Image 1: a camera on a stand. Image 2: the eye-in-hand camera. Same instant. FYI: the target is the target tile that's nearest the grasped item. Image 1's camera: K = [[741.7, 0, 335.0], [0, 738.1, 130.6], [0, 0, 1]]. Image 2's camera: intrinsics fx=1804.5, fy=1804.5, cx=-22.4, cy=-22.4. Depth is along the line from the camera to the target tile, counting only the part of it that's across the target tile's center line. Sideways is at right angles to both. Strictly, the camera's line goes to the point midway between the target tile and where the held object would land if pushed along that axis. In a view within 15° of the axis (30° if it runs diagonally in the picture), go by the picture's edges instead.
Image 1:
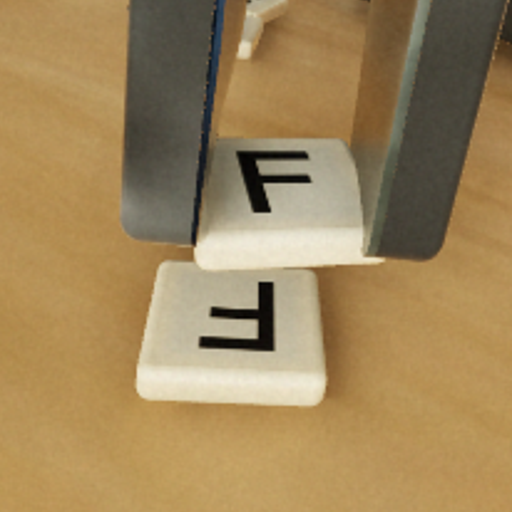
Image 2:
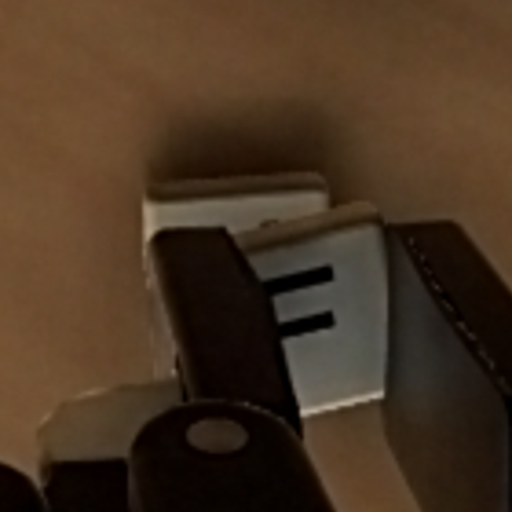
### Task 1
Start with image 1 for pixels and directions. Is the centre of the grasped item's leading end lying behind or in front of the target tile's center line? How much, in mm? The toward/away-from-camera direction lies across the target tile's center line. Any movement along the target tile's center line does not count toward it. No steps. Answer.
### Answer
behind, 1.8 mm
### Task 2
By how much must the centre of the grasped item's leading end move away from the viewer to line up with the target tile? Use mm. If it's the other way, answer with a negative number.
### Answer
-1.8
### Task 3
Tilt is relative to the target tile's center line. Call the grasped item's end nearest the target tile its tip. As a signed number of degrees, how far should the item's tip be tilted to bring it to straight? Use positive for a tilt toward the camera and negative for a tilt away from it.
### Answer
+2°
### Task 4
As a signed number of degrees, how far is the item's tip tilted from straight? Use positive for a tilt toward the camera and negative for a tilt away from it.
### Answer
-2°
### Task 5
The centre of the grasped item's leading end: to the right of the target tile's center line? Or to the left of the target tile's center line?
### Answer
right
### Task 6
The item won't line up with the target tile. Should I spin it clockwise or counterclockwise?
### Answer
Spin it 10° clockwise.
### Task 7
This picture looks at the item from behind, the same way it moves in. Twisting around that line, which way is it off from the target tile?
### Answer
Counterclockwise.
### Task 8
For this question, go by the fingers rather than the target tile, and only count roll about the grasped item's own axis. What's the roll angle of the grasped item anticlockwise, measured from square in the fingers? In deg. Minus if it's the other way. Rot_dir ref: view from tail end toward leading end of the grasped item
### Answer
13
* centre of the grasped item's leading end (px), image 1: (278, 213)
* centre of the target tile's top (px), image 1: (237, 312)
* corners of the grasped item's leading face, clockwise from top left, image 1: (179, 165), (341, 164), (392, 267), (195, 276)
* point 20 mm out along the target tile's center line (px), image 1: (254, 151)
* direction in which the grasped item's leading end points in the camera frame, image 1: [-0.15, 0.87, 0.47]
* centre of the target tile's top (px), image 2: (241, 275)
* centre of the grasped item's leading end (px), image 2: (295, 307)
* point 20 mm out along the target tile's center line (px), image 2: (277, 362)
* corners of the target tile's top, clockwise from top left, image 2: (143, 194), (332, 180), (336, 354), (152, 368)
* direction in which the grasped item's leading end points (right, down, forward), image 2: [-0.03, -0.27, 0.96]
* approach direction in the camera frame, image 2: [-0.02, -0.24, 0.97]
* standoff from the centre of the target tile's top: 12.1 mm
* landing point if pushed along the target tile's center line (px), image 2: (272, 258)
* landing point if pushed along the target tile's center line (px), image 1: (266, 304)
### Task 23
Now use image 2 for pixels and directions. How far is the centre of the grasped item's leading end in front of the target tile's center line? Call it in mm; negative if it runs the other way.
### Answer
0.5
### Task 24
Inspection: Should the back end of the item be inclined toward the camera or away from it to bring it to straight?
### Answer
The back end should be inclined 2° toward the camera.
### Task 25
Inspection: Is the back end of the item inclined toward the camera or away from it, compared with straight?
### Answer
The back end is inclined 2° away from the camera.
